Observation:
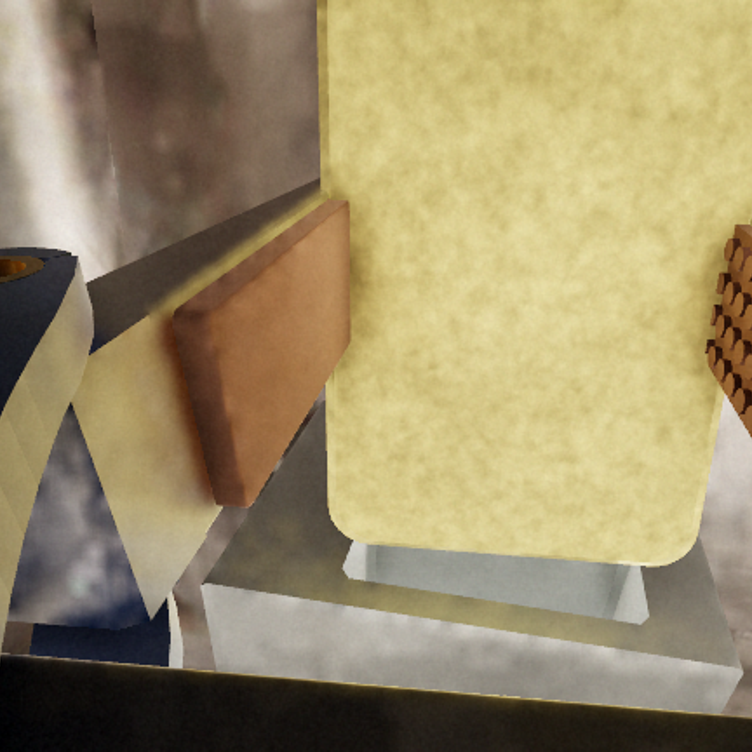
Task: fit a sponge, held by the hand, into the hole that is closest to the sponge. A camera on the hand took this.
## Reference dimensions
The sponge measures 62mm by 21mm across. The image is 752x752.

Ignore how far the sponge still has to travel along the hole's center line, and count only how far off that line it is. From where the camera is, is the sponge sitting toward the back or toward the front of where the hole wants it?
front
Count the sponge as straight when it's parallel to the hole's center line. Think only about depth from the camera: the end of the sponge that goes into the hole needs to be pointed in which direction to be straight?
Away from the camera
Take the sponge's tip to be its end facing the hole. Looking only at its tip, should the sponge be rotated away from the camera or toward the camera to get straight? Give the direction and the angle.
Away from the camera, 12°
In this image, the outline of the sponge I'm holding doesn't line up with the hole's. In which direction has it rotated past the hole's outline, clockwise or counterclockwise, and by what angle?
Counterclockwise, 2°.
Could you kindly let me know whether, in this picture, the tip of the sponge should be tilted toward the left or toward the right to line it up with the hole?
The tip should be tilted toward the left.
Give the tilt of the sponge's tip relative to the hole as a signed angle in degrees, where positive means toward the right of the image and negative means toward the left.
+5°
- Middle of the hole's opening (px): (498, 557)
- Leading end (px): (508, 528)
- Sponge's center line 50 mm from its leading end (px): (531, 253)
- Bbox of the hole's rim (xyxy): [338, 500, 651, 626]
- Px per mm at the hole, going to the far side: 3.4
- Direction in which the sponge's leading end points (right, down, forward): [-0.06, 0.96, 0.29]
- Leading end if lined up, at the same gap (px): (510, 486)
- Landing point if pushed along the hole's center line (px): (495, 602)
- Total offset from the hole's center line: 1.18 cm
